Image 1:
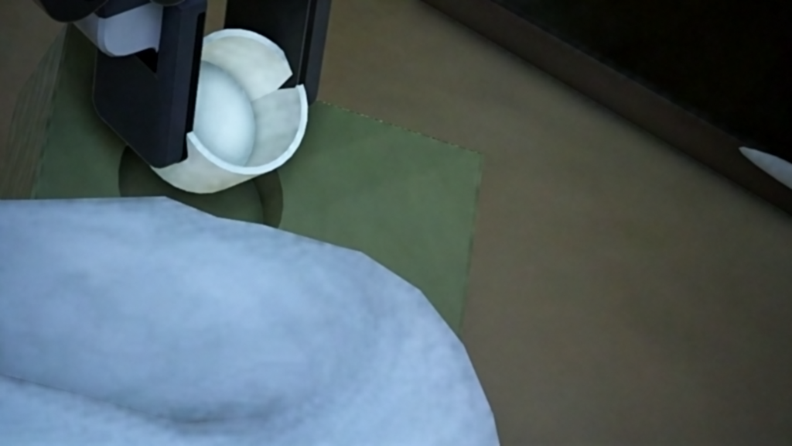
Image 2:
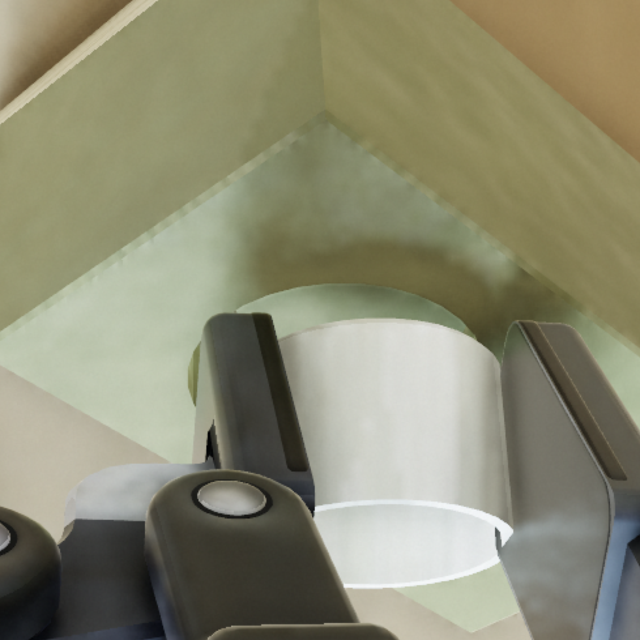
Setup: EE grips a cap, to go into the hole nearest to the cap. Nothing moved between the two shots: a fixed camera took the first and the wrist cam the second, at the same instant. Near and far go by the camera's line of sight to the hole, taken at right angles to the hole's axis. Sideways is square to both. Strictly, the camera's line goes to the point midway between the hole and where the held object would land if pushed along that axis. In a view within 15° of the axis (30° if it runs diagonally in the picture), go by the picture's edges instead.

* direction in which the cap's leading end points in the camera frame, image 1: [-0.52, 0.18, 0.83]
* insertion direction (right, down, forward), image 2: [0.02, -0.75, 0.66]
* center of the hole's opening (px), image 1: (201, 188)
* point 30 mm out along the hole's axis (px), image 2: (350, 627)
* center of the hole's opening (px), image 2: (335, 378)
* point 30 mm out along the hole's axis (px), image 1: (260, 122)
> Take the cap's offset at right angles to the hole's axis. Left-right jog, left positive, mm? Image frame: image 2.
4 mm
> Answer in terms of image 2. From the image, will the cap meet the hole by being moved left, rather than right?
Yes
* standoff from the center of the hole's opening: 7 mm
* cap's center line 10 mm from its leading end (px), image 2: (374, 463)
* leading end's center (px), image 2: (369, 370)
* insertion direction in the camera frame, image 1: [-0.40, 0.37, 0.84]
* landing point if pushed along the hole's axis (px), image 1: (182, 138)
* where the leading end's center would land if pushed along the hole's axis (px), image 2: (365, 320)
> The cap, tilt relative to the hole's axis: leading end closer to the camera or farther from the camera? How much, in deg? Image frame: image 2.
13° closer
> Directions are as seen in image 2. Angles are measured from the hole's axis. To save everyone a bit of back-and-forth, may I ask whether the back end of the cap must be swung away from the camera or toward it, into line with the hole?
Toward
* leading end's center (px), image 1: (194, 123)
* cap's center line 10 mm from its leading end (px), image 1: (220, 111)
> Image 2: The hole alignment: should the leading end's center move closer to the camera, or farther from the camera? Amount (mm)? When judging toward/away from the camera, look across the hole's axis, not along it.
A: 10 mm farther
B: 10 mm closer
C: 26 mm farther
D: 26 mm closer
A
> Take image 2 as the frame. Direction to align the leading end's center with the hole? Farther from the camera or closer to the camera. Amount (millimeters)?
10 mm farther
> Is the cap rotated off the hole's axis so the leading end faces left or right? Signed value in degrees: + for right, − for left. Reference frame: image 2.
1
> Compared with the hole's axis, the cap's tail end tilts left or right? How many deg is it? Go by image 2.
1° left
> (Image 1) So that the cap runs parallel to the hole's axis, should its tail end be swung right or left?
left
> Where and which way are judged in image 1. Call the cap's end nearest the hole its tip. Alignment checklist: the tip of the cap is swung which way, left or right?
left
